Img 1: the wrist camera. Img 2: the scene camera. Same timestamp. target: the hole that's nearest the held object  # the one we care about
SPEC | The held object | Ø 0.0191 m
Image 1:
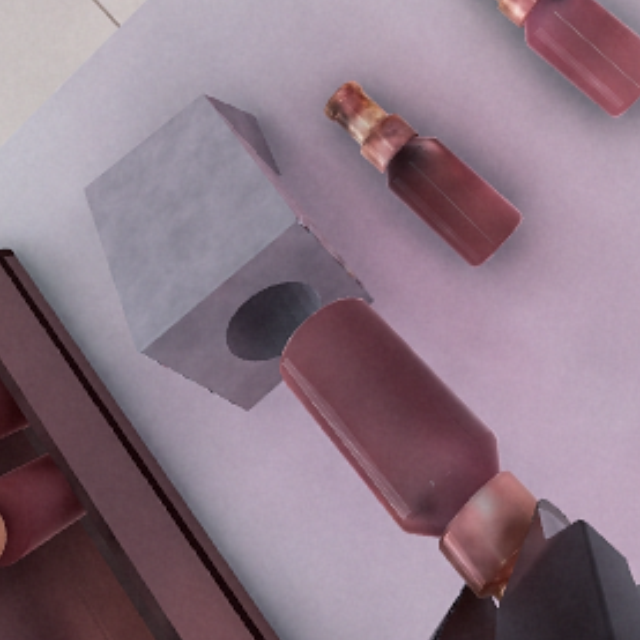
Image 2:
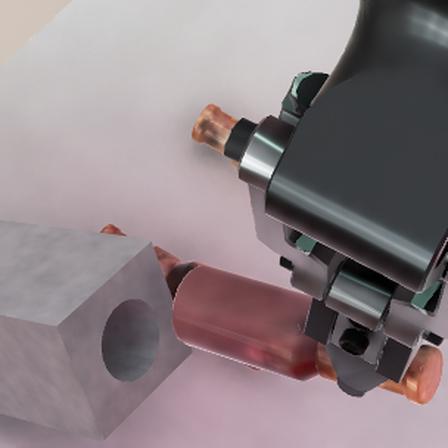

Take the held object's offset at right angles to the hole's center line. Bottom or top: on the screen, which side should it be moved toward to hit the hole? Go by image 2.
bottom
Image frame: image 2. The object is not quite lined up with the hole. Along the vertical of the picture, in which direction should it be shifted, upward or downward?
Downward
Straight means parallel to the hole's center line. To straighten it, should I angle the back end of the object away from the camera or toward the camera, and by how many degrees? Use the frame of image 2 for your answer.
Toward the camera, 12.5 degrees
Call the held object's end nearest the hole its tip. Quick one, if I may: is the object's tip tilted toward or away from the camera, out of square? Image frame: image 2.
Toward
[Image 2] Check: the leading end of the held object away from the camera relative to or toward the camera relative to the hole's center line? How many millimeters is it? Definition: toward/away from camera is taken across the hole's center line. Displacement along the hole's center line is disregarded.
Away, 0.1 mm
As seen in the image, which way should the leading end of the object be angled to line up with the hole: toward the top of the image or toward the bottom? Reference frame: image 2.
bottom
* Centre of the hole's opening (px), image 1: (275, 322)
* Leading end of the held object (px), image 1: (320, 334)
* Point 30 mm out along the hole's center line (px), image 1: (346, 443)
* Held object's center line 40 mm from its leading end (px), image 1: (494, 531)
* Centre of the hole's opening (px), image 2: (131, 340)
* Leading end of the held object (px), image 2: (190, 302)
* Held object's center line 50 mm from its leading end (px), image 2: (390, 362)
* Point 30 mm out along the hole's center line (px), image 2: (227, 359)
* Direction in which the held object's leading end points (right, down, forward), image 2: [-0.80, -0.22, 0.55]
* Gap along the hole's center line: 16.0 mm
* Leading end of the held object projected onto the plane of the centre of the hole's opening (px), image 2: (139, 294)
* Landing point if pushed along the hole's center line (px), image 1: (284, 277)
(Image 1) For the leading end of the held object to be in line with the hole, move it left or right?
Left
